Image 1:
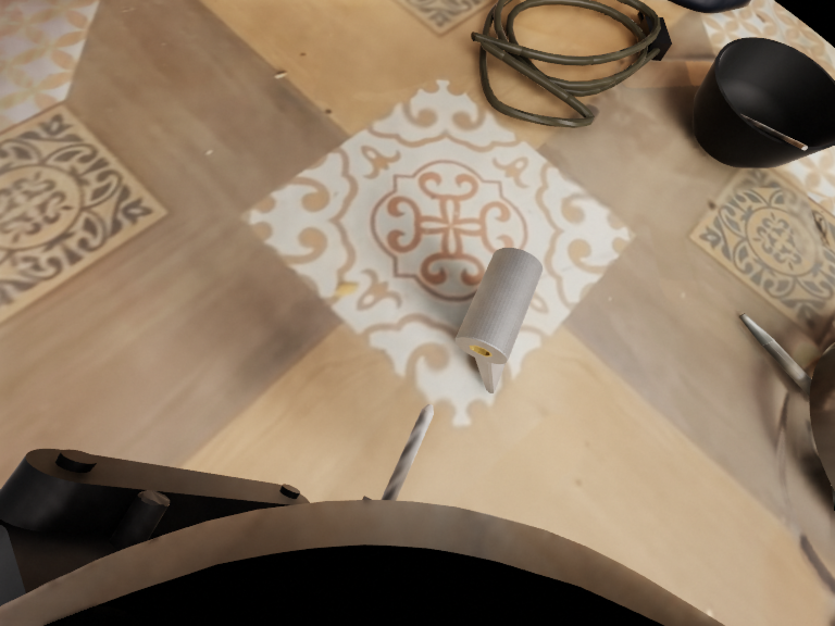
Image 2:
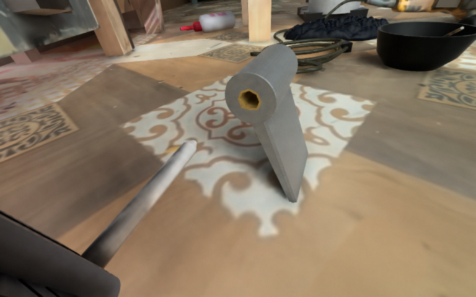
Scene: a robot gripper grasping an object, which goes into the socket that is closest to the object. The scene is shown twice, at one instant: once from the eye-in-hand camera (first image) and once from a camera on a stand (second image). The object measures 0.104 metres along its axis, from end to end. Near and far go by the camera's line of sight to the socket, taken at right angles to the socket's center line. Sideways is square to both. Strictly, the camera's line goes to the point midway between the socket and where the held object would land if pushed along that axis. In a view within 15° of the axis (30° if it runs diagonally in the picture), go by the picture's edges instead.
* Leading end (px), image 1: x=430, y=404
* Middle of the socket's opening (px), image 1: x=480, y=351
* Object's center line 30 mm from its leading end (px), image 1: x=398, y=478
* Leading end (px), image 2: x=194, y=142
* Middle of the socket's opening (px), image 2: x=249, y=100
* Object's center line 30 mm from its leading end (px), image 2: x=129, y=218
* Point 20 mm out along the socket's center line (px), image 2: x=229, y=125
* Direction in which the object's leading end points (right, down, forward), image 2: [0.39, -0.65, 0.65]
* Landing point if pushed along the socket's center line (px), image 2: x=229, y=104
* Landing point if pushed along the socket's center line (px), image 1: x=458, y=342

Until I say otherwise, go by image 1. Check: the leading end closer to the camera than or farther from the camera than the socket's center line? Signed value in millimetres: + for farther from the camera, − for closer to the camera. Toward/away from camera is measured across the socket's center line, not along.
1.6

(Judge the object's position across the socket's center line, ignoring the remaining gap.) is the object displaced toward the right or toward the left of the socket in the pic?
toward the left

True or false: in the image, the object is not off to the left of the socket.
False

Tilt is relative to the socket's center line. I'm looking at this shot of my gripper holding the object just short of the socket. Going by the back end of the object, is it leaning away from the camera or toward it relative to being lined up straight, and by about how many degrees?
Away from the camera, 3°

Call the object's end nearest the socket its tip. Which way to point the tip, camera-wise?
Away from the camera.

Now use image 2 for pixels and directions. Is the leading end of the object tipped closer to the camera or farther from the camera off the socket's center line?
Closer

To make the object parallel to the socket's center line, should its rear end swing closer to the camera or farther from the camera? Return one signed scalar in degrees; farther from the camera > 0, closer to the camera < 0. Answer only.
-2
